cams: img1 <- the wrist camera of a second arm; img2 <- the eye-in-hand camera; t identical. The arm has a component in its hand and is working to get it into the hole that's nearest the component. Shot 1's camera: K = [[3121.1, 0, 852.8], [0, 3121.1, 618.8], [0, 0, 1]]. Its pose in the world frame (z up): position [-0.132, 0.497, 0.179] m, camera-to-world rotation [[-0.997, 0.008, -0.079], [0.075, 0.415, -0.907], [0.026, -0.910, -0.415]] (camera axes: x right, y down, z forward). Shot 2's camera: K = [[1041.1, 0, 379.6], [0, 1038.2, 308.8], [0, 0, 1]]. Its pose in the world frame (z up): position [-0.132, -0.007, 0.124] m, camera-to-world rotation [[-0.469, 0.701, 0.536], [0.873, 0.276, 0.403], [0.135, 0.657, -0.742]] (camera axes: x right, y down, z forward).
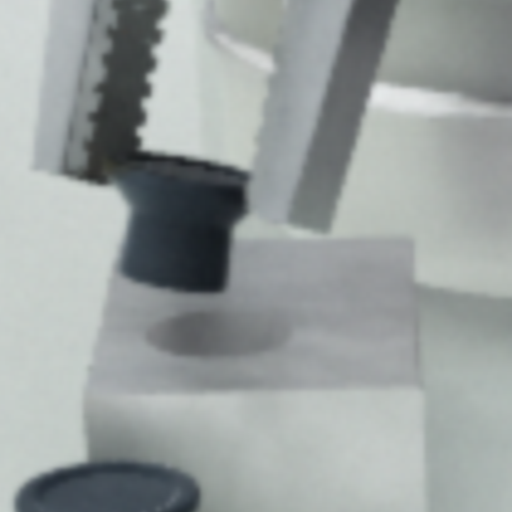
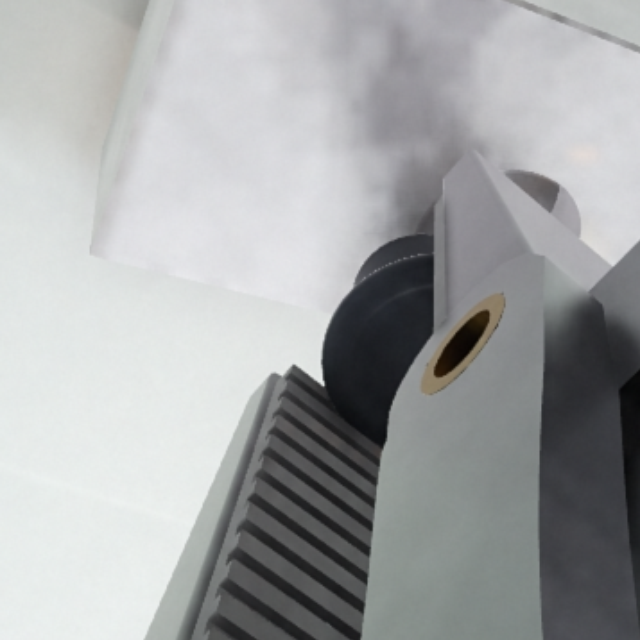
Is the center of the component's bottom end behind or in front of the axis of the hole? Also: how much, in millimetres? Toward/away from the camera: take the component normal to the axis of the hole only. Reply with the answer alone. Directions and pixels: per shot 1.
behind, 9.1 mm
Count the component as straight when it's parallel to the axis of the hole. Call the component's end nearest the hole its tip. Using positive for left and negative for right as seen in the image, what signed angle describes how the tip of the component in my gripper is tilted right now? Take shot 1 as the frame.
12°
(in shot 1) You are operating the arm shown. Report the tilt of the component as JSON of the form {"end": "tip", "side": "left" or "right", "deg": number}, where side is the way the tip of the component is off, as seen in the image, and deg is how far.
{"end": "tip", "side": "left", "deg": 12}
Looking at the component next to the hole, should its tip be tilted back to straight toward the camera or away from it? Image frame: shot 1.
Its tip should be tilted back away from the camera.
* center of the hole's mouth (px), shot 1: x=219, y=333
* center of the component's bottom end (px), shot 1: x=171, y=280
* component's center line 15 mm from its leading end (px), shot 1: x=187, y=181
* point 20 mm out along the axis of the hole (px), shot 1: x=211, y=202
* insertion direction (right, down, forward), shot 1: [-0.03, 0.91, 0.41]
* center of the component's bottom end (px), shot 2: x=418, y=293
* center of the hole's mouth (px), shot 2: x=497, y=241
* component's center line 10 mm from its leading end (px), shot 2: x=428, y=333
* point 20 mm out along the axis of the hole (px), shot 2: x=536, y=351
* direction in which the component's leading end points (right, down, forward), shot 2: [-0.08, -0.46, 0.88]
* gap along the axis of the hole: 5.4 mm
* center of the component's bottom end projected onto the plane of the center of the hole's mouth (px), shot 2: x=411, y=266
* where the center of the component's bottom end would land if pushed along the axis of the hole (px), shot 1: x=174, y=315
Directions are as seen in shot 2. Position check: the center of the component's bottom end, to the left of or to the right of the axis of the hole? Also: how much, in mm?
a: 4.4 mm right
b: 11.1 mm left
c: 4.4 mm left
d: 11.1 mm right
b
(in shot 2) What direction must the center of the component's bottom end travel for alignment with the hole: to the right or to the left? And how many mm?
right, 11.1 mm
